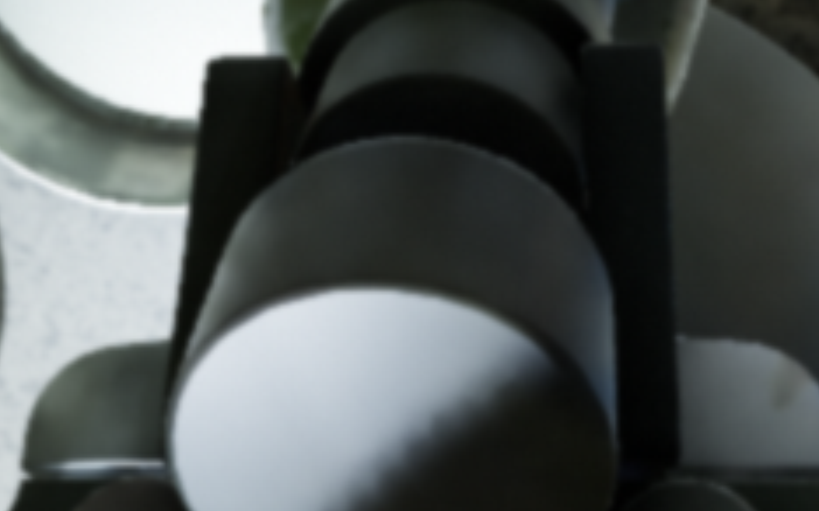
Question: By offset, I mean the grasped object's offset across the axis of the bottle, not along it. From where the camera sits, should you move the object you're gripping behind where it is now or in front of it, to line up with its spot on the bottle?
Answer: In front

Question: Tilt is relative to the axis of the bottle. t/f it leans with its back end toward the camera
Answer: false

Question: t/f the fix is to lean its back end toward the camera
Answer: true

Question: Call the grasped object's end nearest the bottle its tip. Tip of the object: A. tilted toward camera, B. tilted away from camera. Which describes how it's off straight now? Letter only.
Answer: A
